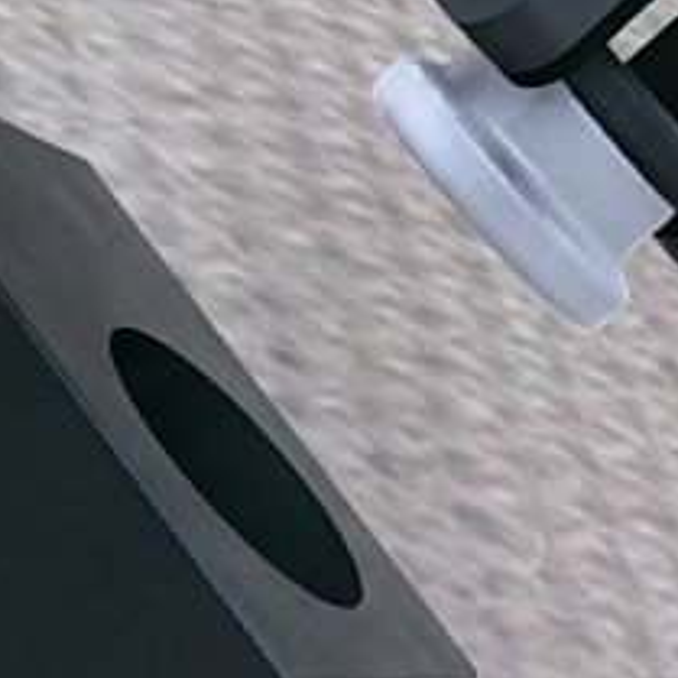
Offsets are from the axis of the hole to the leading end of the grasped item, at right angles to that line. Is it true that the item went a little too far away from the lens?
Yes
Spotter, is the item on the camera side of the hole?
No
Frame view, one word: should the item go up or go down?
down
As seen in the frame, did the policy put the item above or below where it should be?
Above
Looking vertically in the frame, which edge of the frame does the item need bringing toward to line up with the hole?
The bottom edge
